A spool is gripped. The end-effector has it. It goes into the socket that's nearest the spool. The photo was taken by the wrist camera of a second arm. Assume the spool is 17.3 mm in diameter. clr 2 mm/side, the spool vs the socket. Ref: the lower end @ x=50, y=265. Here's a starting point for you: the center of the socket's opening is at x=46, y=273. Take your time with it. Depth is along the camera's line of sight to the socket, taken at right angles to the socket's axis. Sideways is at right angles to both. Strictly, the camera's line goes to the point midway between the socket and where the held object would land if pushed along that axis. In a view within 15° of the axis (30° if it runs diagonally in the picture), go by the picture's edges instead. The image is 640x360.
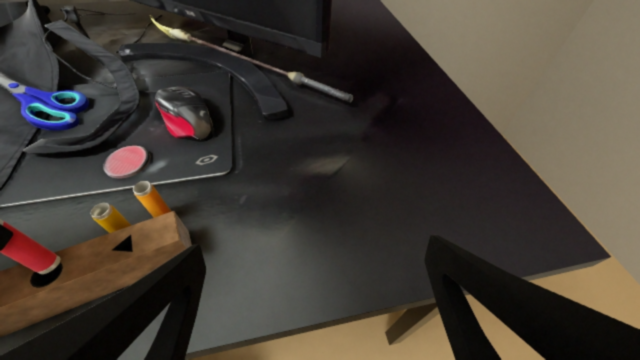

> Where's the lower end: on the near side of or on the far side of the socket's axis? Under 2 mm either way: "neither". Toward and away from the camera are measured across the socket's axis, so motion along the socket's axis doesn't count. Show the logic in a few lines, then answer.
Lower end at x=50, y=265, socket at x=46, y=273
Gap along the axis ≈ 4.5 mm
Pushed straight in, it lands at x=53, y=267
Its miss has a component of 0.4 px to the near side
Scale that way ≈ 0.93 px/mm
Offset = 0.4 / 0.93 = 0.4 mm
Final answer: neither
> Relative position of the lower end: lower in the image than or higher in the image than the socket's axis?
Higher
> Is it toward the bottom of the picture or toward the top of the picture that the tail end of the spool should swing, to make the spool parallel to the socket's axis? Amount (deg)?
Down, 2°
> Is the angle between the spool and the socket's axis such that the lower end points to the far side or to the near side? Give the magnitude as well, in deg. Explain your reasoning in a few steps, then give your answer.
If it were straight, the spool would be seen about 46° from end-on
It's seen about 58° from end-on
Its tail end leans 58 - 46 = 12° to the far side, so its lower end points to the near side
Final answer: Near side, 12°
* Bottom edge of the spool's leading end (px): x=40, y=274
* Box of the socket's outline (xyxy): [31, 261, 61, 286]
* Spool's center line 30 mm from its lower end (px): x=18, y=246
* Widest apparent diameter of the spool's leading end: 26 px
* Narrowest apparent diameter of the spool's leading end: 11 px
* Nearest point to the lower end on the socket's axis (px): x=42, y=271
